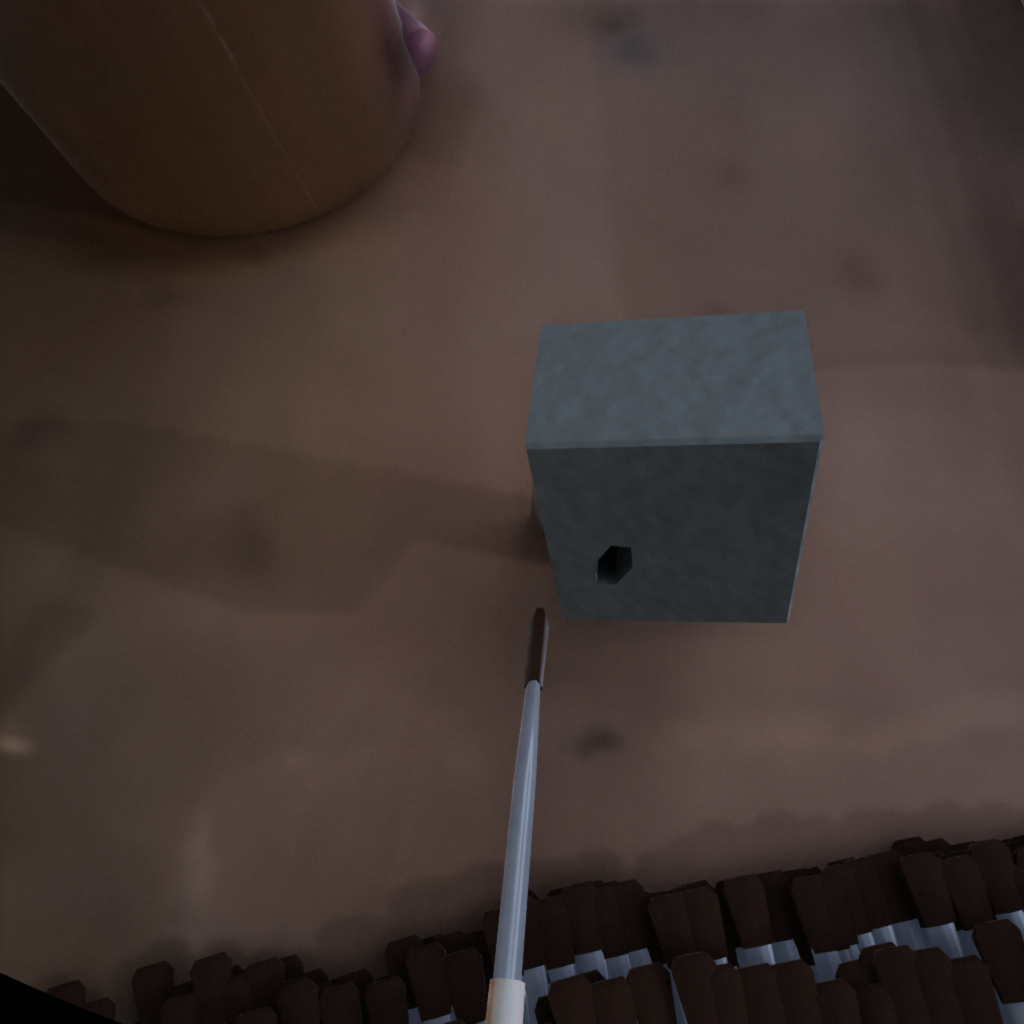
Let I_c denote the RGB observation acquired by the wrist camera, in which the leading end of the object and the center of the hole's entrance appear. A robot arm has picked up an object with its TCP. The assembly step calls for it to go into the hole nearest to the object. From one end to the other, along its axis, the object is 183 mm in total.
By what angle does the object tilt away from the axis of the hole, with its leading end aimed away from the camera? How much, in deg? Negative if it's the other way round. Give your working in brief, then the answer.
If it were straight, the object would be seen about 59° from end-on
It's seen about 60° from end-on
Its back end leans 60 - 59 = 1° away from the camera, so its leading end points towards the camera
Final answer: -1
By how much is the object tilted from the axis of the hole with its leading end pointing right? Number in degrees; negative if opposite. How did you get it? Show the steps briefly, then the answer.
Leading end at [539, 615]
30 mm back along its center line: [517, 862]
If it were straight, that would be at [512, 861]
The difference has a component of 5.1 px right
At about 9.49 px/mm, that's 5.1 / 9.49 = 0.5 mm
Its back end leans asin(0.5 / 30) = 1° that way, so its leading end points left
Final answer: -1
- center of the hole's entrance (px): [613, 565]
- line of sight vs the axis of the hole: 55°
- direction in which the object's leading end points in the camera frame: [0.10, -0.79, 0.60]
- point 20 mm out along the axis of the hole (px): [606, 704]
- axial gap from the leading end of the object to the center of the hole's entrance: 9.0 mm
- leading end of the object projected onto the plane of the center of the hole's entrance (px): [545, 557]
